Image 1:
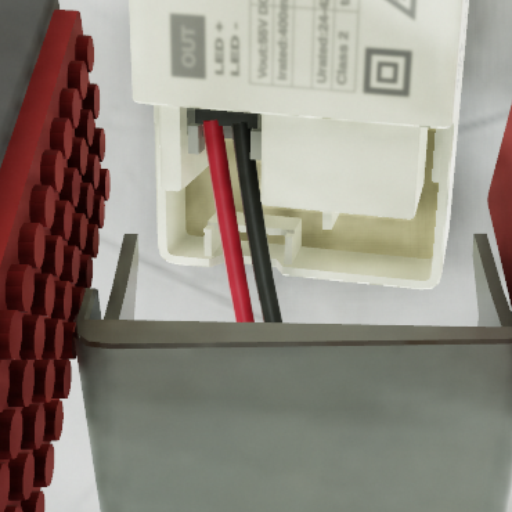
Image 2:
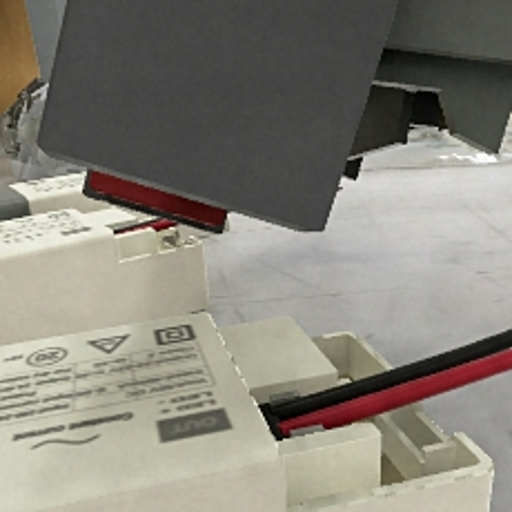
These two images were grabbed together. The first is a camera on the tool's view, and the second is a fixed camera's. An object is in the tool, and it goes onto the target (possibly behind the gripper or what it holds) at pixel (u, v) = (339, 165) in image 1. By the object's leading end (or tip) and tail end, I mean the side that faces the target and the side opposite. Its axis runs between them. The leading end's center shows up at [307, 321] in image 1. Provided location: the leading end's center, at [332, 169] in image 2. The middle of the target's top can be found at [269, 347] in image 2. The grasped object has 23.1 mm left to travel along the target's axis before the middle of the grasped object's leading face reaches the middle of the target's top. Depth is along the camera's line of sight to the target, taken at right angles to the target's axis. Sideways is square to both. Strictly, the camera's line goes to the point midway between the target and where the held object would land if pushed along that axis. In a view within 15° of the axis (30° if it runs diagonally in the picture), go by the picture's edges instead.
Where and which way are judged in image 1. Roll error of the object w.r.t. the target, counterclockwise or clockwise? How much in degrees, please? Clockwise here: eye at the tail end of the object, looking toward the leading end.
clockwise, 1 degree
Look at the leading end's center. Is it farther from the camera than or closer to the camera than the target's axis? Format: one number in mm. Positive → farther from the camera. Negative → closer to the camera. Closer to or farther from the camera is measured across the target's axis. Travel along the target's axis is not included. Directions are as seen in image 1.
9.0
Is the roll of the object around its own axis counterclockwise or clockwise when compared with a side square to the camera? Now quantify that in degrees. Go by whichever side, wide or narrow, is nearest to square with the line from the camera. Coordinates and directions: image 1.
clockwise, 3 degrees
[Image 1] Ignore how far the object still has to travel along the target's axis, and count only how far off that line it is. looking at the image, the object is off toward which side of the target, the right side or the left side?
the right side
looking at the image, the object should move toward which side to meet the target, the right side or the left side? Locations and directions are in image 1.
the left side
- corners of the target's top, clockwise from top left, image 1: [260, 109], [422, 121], [416, 221], [260, 208]
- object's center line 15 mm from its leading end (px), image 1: [311, 423]
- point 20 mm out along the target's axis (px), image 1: [307, 218]
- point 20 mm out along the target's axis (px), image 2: [259, 205]
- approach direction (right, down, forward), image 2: [0.09, 0.91, 0.41]
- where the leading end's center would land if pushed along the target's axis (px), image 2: [335, 332]
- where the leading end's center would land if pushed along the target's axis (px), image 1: [343, 243]
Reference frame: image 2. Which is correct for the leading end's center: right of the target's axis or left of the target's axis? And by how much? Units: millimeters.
right, 9.4 mm
